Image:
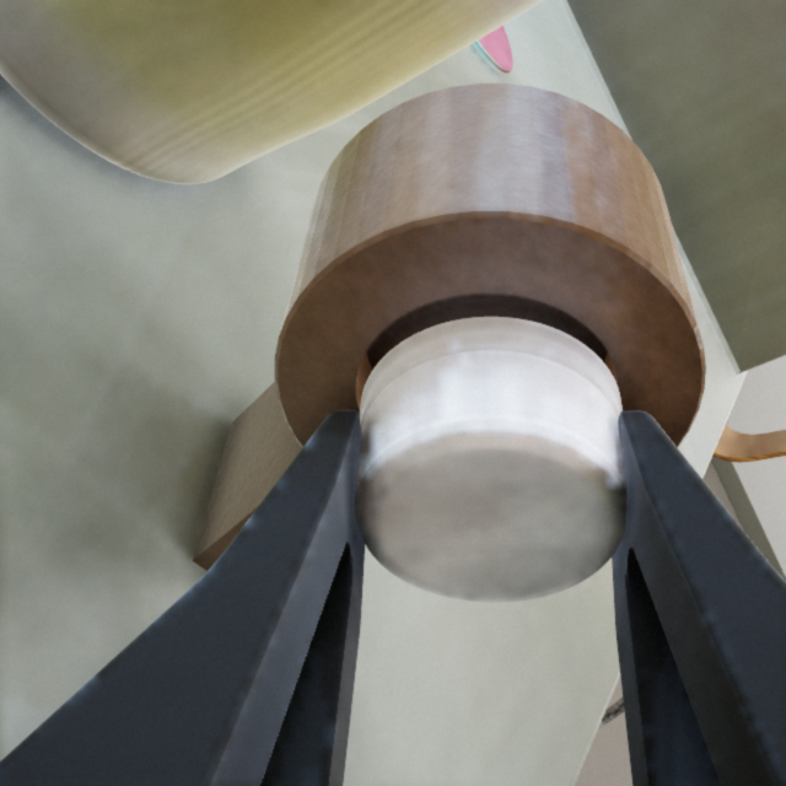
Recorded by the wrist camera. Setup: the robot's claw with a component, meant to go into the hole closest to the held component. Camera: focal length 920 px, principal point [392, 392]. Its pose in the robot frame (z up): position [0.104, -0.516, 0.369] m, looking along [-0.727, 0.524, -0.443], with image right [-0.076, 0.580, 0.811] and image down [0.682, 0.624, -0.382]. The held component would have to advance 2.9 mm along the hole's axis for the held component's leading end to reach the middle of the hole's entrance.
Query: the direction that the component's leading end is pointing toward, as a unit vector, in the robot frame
[-1.00, 0.00, -0.01]

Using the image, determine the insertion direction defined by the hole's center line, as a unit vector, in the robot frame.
[-1.00, 0.00, 0.00]

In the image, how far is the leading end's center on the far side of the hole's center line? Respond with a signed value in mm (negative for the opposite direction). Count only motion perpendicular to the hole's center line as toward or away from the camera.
0

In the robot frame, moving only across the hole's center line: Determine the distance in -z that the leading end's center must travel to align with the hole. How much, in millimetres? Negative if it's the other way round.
0

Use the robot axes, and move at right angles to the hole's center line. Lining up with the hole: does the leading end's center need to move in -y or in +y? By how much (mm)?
-y, 1 mm

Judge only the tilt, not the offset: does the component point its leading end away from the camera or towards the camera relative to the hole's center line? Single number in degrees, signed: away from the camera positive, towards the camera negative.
0

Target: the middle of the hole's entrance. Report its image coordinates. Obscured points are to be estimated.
[484, 397]

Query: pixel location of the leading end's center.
[489, 415]

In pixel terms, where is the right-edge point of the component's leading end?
[620, 416]

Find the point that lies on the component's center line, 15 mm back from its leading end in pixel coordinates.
[489, 511]

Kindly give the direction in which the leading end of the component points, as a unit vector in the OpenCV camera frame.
[0.07, -0.68, 0.73]

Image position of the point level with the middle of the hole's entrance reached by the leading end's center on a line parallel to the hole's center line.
[489, 399]

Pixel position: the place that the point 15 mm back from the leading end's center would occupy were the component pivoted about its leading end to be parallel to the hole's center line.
[489, 511]

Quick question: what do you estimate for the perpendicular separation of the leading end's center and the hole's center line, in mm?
1 mm
